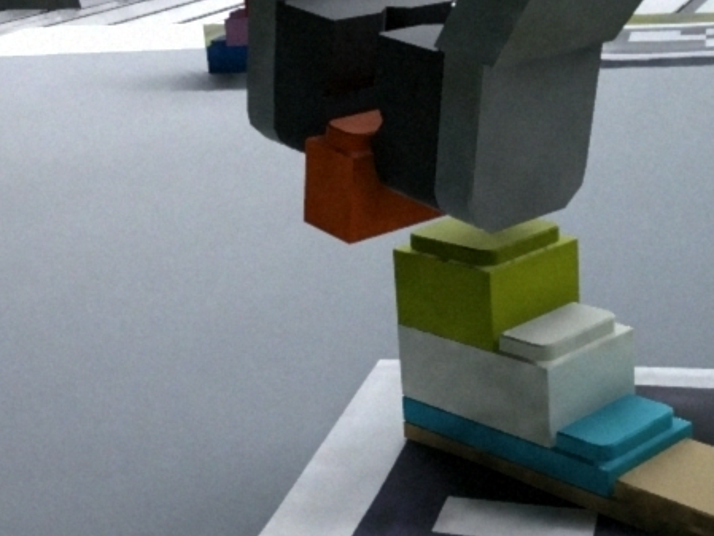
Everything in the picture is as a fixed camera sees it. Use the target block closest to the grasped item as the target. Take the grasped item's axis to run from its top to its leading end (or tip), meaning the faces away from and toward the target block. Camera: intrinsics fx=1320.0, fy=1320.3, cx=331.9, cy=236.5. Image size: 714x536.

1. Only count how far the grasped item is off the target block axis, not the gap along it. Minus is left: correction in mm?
5.8 mm

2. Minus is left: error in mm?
-5.8 mm

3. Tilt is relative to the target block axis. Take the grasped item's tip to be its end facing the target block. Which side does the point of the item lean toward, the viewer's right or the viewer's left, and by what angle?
The viewer's left, 7.3°

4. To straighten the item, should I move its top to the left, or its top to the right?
Top to the left

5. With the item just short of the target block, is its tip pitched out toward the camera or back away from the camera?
Back away from the camera

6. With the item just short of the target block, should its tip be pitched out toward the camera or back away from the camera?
Out toward the camera

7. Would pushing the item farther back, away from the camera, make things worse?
No
